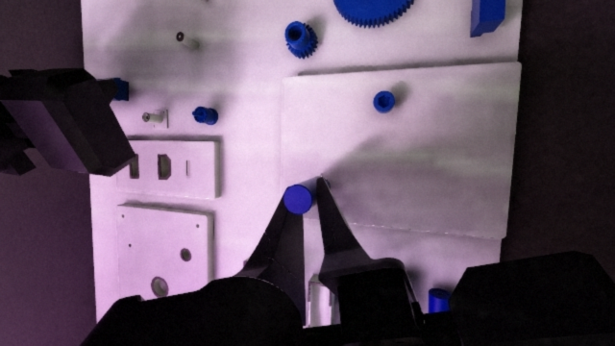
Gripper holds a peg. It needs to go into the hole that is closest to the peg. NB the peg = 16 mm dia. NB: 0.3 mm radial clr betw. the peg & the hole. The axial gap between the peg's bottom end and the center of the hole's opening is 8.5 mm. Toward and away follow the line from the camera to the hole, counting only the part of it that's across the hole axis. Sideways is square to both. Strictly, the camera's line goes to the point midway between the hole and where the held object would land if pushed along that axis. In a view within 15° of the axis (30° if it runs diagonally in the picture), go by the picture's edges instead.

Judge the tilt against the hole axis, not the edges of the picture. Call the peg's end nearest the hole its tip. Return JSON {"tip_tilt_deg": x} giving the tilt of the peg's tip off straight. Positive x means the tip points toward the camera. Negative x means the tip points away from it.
{"tip_tilt_deg": -2}
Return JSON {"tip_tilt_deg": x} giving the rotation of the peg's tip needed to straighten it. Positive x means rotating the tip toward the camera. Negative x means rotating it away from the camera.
{"tip_tilt_deg": 2}
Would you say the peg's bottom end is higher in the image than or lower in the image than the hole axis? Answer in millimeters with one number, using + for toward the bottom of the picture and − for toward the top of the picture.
0.0
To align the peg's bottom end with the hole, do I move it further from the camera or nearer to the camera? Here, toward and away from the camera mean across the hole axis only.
Further
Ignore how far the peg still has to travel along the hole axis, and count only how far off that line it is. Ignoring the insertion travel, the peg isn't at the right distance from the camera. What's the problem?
It's too close to the camera.
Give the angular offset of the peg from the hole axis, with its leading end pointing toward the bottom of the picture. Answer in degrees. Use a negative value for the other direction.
-1
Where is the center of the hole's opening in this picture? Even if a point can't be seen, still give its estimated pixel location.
(319, 187)
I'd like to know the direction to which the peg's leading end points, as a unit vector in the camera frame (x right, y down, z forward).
[0.27, -0.08, 0.96]
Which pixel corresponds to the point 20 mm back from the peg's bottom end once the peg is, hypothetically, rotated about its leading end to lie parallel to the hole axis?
(310, 191)
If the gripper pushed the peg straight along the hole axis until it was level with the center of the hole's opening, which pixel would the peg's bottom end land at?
(321, 186)
